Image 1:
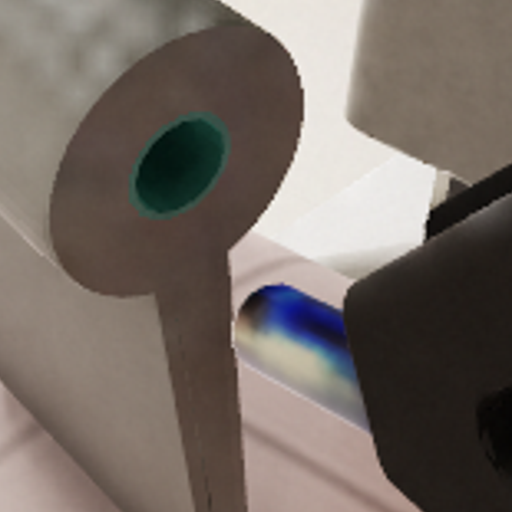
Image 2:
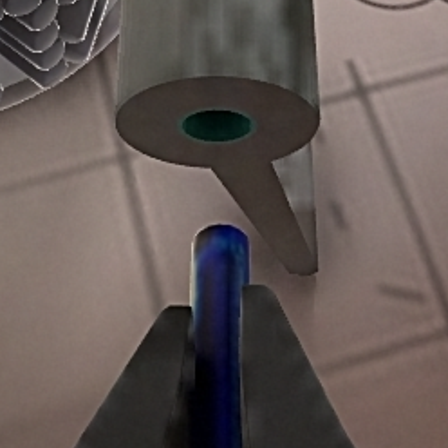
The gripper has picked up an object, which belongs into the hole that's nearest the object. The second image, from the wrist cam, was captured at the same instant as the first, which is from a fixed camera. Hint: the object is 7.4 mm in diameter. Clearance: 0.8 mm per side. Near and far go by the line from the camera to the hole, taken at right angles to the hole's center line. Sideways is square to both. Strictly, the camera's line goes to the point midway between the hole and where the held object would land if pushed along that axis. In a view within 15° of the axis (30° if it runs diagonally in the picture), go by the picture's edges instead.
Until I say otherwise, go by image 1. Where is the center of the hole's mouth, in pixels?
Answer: (180, 166)
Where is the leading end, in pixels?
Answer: (263, 323)
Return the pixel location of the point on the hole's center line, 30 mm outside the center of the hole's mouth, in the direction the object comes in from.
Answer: (446, 375)
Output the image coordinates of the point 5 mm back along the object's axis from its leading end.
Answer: (306, 345)
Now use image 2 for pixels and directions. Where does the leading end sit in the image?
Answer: (220, 238)
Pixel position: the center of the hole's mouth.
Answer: (217, 126)
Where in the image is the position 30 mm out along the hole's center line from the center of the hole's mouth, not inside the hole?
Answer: (216, 371)
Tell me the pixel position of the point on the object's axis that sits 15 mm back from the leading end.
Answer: (220, 347)
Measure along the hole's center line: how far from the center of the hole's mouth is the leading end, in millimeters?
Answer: 11.7 mm
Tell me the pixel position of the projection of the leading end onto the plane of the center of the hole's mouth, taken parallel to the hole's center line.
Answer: (220, 154)
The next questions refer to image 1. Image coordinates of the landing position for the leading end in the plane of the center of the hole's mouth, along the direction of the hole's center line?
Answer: (173, 247)
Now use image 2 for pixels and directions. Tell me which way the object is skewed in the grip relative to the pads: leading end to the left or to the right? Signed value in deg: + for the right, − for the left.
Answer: 0
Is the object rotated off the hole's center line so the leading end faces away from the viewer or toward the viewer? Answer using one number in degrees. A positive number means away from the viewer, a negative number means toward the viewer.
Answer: 14
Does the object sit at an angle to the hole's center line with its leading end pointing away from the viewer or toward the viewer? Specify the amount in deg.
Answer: 14° away
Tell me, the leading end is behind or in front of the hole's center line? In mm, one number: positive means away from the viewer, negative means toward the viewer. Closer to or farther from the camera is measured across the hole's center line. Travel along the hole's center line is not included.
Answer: 8.6
